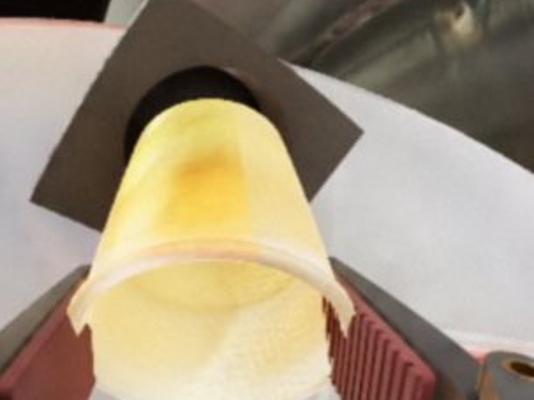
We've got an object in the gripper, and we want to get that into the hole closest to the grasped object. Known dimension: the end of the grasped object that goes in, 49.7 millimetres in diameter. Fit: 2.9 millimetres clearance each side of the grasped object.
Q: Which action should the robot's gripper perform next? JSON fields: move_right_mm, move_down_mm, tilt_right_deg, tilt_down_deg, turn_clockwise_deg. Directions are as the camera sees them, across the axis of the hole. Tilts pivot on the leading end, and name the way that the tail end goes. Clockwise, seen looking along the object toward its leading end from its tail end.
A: {"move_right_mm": 2.5, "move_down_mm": -2.5, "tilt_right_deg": 12, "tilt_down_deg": -21, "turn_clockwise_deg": 0}
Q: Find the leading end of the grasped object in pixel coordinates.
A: (210, 161)
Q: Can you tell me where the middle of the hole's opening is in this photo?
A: (209, 147)
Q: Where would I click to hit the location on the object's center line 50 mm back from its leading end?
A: (211, 279)
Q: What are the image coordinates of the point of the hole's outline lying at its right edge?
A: (289, 147)
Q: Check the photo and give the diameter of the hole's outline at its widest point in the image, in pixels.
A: 167 px
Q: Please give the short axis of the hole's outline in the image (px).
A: 157 px
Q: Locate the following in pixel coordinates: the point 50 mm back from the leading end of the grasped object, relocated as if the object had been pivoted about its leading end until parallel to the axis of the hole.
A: (266, 212)
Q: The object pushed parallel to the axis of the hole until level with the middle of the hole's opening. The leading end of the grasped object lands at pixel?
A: (202, 154)
